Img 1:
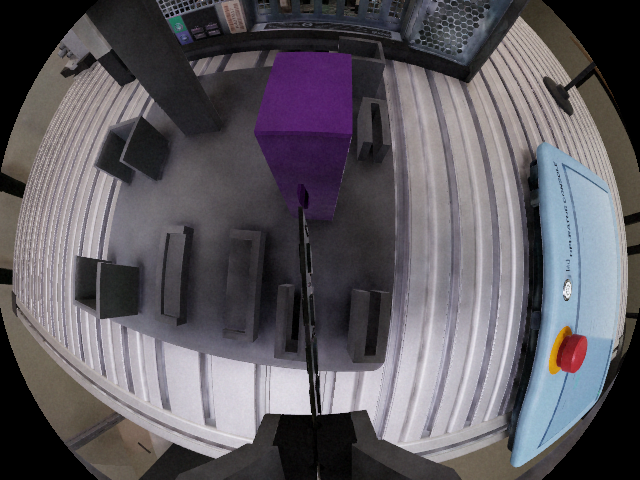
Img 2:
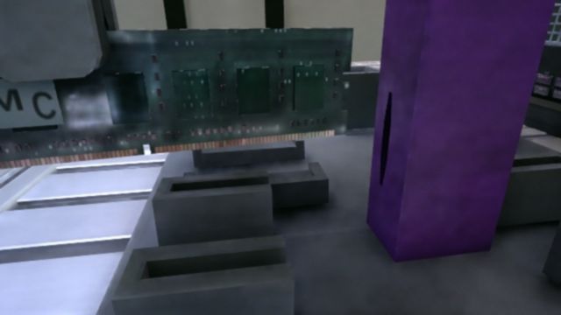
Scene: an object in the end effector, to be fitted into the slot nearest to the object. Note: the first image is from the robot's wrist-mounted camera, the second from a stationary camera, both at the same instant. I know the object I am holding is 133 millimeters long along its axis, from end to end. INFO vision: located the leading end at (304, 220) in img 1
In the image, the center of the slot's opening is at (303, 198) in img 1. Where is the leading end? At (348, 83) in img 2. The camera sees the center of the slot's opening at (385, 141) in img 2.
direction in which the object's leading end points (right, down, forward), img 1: [-0.07, -0.98, 0.17]
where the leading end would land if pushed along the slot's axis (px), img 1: (307, 180)
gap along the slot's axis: 13.9 mm
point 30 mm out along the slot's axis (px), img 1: (297, 272)
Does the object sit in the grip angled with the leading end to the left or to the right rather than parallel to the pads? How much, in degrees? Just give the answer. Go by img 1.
1° left
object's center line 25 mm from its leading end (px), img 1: (309, 301)
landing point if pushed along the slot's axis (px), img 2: (396, 81)
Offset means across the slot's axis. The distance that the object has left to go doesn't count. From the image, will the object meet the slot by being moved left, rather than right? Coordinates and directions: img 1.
Yes
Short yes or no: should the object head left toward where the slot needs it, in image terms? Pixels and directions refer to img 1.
Yes
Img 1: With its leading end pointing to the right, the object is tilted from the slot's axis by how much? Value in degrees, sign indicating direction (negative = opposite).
-8
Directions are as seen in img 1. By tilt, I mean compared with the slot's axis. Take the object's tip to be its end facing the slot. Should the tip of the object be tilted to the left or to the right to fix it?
The tip should be tilted to the right.
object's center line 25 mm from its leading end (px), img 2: (260, 89)
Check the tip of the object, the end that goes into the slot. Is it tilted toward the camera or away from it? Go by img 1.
Away from it
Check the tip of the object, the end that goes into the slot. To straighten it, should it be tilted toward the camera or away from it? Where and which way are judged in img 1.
Toward the camera
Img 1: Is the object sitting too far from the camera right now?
No
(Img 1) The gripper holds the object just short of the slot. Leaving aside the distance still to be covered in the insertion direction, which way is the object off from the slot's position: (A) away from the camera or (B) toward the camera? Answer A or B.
B
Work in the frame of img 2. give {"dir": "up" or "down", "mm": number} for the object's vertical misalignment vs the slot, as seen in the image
{"dir": "up", "mm": 17.3}
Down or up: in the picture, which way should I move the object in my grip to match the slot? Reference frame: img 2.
down
